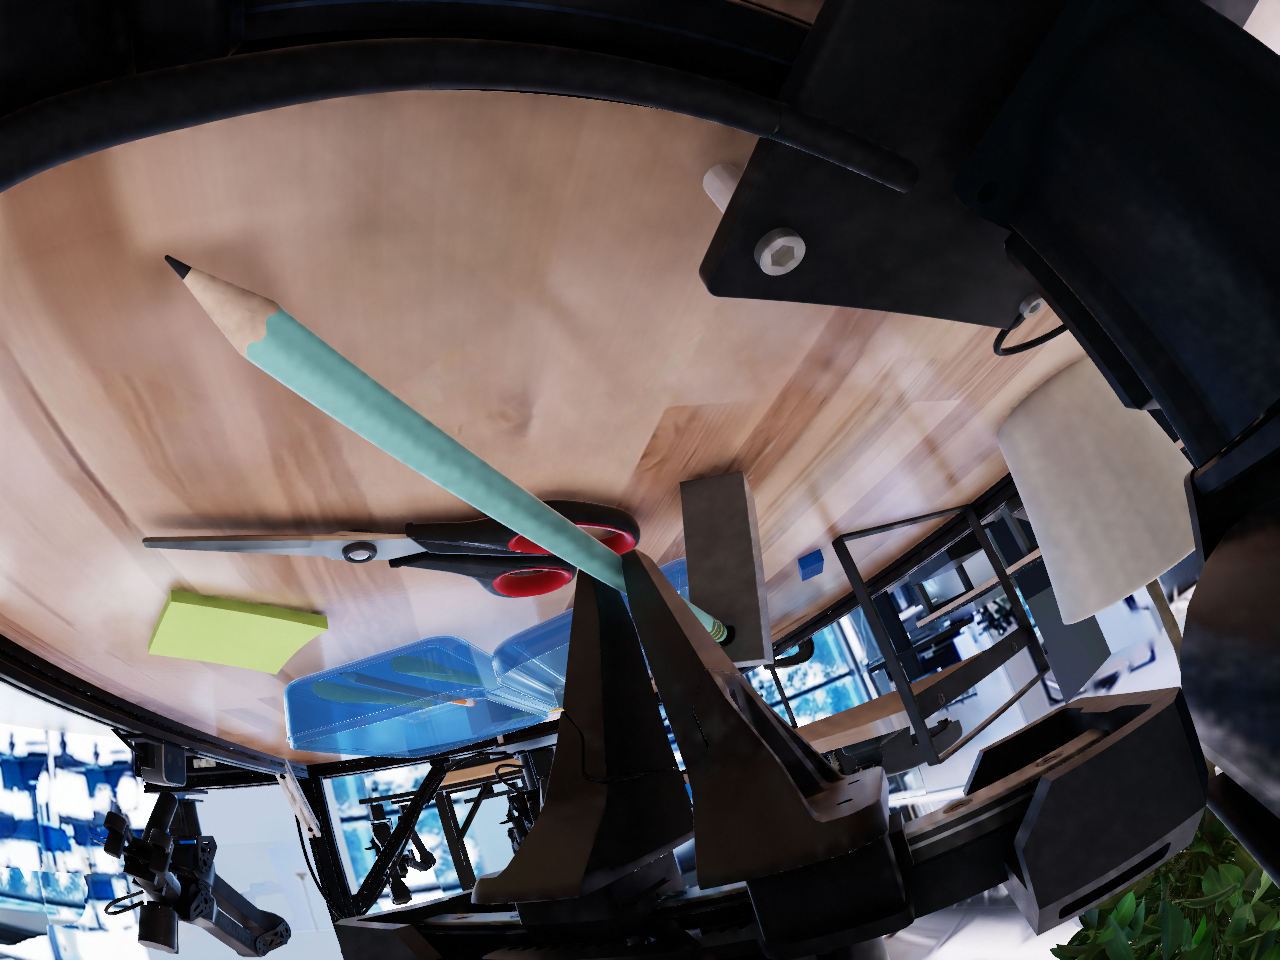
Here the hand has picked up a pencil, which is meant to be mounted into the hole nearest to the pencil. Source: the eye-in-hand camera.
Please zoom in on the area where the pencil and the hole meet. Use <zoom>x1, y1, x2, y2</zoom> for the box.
<zoom>670, 580, 770, 680</zoom>
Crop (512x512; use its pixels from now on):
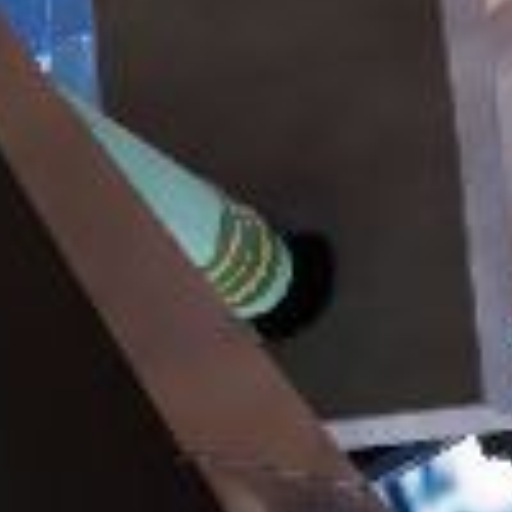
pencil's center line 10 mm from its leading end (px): [211, 249]

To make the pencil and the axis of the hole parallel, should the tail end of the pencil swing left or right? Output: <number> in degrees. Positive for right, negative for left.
5

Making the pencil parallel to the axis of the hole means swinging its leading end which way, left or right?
left
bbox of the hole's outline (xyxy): [198, 204, 335, 341]

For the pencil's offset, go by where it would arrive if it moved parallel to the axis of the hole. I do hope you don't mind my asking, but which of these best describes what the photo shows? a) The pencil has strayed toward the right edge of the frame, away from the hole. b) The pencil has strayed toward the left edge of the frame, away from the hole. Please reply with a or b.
b
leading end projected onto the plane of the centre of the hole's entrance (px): [257, 275]
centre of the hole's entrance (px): [266, 272]

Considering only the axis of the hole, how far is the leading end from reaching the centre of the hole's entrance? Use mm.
Hard to tell when looking along the axis: about 0 to 19 mm. A look from the side would settle it.
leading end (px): [252, 273]

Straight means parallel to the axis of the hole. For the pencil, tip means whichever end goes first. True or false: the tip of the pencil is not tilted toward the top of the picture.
True
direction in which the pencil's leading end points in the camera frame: [0.41, 0.41, 0.81]
